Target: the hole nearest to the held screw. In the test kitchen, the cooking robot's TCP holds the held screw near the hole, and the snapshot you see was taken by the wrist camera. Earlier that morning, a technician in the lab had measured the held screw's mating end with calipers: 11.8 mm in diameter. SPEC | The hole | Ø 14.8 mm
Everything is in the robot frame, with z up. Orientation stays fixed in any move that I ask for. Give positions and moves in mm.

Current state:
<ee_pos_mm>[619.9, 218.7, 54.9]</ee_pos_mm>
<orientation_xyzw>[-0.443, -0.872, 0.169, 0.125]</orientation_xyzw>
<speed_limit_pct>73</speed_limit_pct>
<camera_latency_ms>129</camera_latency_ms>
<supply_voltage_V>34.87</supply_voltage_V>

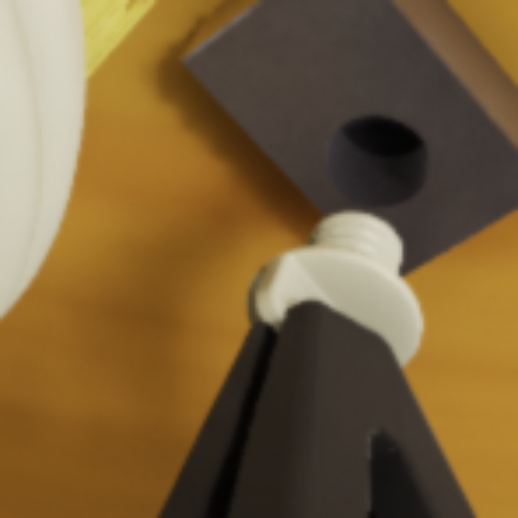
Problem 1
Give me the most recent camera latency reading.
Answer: 129 ms
